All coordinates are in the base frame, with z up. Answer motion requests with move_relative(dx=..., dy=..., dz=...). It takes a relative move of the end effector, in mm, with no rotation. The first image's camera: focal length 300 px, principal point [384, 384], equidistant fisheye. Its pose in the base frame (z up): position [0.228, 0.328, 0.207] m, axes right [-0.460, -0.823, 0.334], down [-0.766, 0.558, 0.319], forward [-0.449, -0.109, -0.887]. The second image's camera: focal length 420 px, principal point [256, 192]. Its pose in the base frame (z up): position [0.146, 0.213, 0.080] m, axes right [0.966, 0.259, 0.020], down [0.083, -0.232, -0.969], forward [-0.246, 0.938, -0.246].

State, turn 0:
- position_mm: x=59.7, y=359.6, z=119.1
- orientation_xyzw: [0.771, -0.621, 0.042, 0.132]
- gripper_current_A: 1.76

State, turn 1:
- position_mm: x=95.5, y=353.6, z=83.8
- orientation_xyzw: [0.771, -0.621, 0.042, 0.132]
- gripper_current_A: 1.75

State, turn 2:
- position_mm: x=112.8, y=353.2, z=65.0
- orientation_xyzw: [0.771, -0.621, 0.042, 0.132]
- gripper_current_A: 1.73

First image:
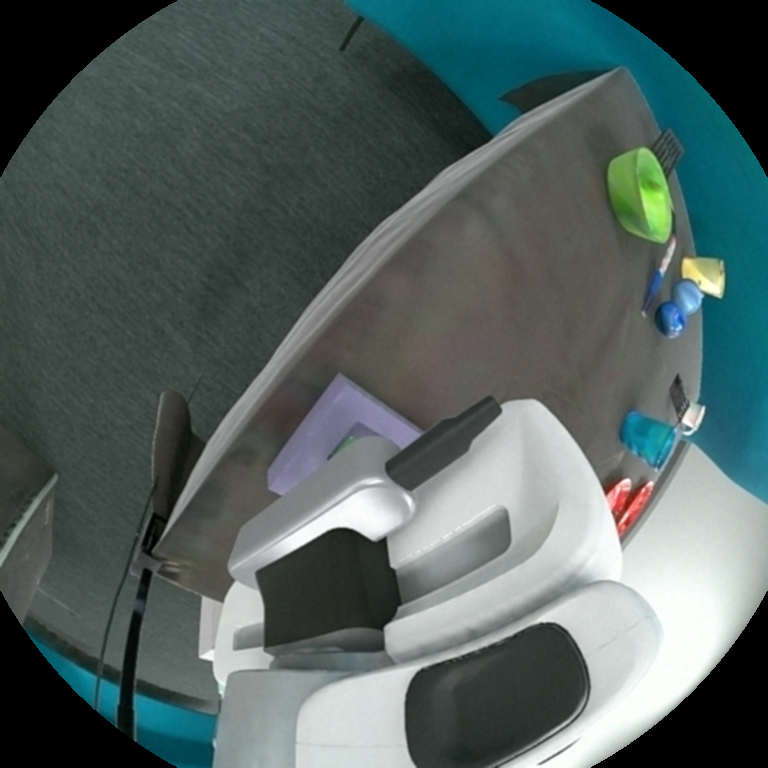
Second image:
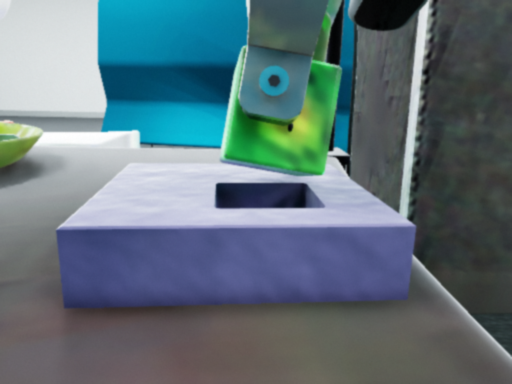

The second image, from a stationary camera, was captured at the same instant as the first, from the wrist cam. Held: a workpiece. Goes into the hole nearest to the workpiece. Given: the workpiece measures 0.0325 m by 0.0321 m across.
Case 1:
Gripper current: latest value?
1.73 A
